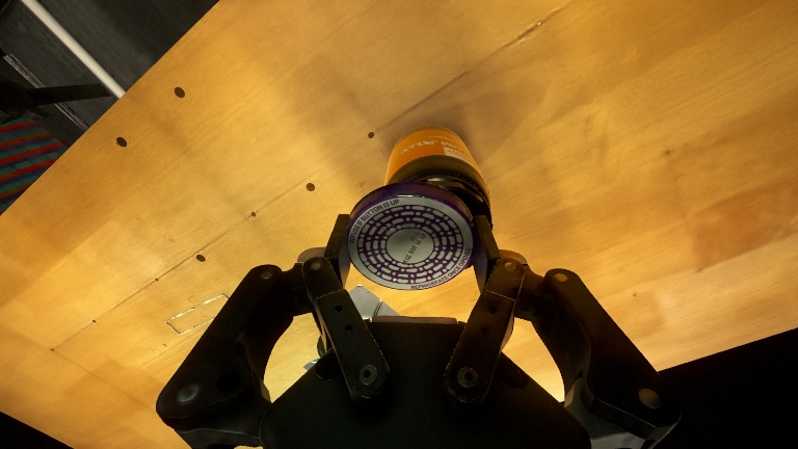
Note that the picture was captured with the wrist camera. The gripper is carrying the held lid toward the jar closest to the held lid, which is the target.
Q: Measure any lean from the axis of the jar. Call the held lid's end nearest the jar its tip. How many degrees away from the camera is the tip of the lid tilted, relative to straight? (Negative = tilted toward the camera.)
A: -10°
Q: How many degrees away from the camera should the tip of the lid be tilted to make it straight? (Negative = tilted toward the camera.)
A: 10°
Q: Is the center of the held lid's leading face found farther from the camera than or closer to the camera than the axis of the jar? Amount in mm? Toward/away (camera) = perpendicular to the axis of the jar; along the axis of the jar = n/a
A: Closer, 6.7 mm
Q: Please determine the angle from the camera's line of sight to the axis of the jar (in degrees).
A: 31°
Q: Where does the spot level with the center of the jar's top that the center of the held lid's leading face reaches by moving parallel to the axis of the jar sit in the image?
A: [410, 225]
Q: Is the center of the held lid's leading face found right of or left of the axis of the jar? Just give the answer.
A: Left
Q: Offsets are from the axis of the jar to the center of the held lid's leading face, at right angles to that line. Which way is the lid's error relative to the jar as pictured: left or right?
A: Left
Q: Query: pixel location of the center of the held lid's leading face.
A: [409, 236]
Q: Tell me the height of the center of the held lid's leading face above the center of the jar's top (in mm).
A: 11.3 mm
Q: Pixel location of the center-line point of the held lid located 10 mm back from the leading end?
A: [410, 249]
